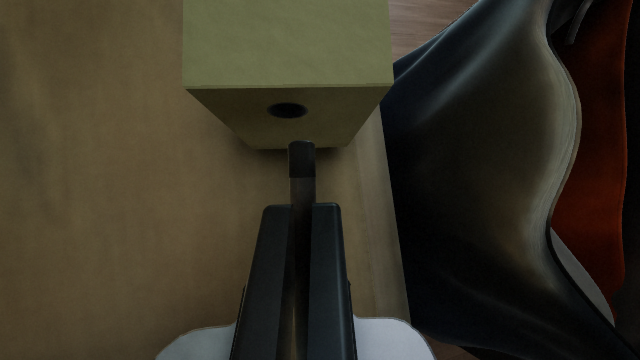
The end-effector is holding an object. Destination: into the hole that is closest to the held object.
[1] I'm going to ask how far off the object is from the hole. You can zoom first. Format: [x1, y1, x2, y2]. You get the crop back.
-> [200, 60, 400, 260]
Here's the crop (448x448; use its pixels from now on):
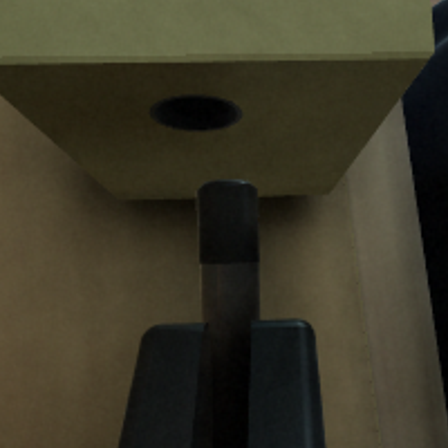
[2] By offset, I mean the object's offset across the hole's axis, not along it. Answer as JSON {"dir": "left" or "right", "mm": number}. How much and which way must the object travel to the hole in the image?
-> {"dir": "left", "mm": 3.6}
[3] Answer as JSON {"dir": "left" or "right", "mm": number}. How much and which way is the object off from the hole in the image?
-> {"dir": "right", "mm": 3.6}
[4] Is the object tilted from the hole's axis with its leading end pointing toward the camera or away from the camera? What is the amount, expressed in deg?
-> 8° toward
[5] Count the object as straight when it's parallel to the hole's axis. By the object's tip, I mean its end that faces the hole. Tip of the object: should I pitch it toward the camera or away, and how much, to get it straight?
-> Away, 8°
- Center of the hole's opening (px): (196, 114)
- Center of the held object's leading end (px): (226, 182)
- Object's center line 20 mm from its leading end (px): (231, 335)
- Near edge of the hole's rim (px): (194, 97)
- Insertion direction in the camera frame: [-0.04, -1.00, 0.08]
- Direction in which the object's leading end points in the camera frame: [-0.03, -1.00, -0.05]
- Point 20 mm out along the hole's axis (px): (201, 268)
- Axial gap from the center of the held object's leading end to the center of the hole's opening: 9.0 mm
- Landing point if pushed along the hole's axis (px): (224, 115)
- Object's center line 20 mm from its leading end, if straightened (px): (232, 338)
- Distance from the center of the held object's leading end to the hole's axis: 3.6 mm
